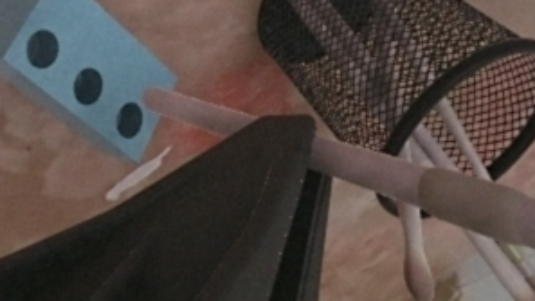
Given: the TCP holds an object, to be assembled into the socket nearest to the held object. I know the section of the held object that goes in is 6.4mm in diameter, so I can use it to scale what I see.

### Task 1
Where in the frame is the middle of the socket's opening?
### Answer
(88, 86)
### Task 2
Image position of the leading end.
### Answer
(146, 96)
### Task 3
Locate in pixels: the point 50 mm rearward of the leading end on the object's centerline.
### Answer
(293, 145)
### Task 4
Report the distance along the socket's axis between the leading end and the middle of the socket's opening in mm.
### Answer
32 mm
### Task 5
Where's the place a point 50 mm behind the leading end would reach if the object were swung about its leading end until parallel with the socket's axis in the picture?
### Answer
(307, 125)
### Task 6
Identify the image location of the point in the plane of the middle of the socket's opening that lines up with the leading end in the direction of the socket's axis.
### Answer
(77, 84)
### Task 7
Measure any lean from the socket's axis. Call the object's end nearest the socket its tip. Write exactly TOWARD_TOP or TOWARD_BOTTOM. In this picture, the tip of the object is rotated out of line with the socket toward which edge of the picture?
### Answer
TOWARD_TOP
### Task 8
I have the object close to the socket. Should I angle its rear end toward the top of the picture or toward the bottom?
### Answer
Top
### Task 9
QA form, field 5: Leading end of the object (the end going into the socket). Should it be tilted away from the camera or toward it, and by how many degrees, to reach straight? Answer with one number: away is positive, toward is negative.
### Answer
-4°
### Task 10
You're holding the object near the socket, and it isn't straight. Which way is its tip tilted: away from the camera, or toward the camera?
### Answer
away
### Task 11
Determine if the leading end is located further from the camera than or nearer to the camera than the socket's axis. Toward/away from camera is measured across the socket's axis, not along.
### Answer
Nearer
